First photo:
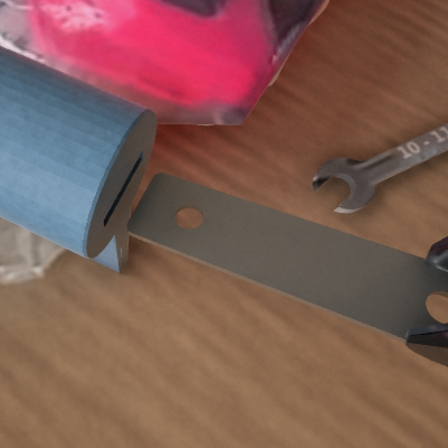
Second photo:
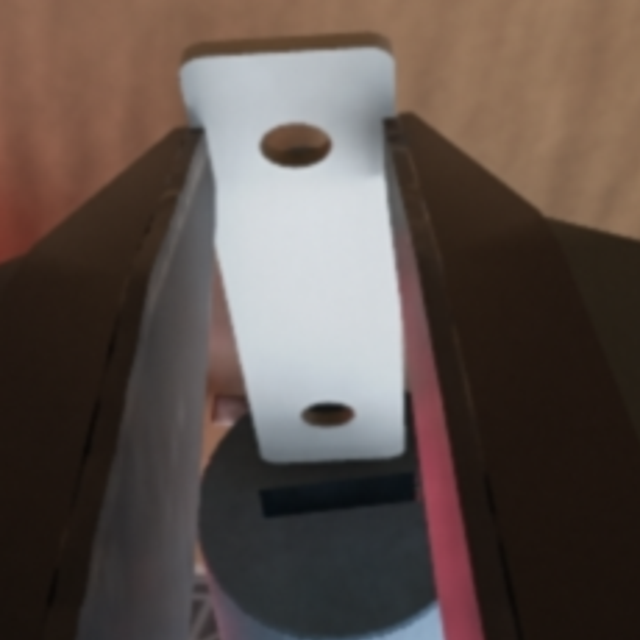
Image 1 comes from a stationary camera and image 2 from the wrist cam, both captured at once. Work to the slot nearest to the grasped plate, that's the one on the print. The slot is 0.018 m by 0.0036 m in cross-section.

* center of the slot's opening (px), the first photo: [124, 188]
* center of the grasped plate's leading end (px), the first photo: [141, 201]
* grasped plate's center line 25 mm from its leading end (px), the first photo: [256, 242]
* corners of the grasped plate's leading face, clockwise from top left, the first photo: [156, 170], [157, 175], [124, 233], [123, 229]
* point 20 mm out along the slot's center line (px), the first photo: [213, 228]
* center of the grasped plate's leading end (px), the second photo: [333, 453]
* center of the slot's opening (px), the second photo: [338, 495]
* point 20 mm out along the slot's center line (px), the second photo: [326, 381]
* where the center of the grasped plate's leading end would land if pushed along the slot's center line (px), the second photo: [335, 474]
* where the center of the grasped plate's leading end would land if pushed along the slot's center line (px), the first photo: [124, 193]
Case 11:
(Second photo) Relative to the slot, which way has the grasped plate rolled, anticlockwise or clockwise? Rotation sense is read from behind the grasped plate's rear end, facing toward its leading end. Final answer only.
clockwise
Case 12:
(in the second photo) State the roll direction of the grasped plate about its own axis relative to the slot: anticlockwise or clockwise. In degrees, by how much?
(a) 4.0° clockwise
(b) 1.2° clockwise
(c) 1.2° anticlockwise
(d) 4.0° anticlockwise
a
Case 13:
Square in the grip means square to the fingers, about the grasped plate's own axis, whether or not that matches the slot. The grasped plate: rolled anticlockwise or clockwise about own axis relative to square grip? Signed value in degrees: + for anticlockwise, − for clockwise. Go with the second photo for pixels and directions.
-1.2
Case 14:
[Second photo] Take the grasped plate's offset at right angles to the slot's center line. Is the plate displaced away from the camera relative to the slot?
Yes
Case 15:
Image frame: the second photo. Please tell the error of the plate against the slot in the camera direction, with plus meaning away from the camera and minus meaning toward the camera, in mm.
+2.7 mm
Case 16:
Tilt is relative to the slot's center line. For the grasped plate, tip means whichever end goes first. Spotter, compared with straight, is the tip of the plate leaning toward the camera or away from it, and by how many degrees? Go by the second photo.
Away from the camera, 10.5°
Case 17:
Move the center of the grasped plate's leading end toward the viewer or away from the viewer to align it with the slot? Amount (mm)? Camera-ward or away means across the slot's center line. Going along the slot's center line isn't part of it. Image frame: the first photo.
2.5 mm toward
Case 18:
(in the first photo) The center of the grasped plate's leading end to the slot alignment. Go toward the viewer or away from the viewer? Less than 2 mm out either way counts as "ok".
toward
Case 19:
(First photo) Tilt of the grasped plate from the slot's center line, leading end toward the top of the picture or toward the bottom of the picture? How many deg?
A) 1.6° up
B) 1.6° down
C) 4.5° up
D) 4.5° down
D
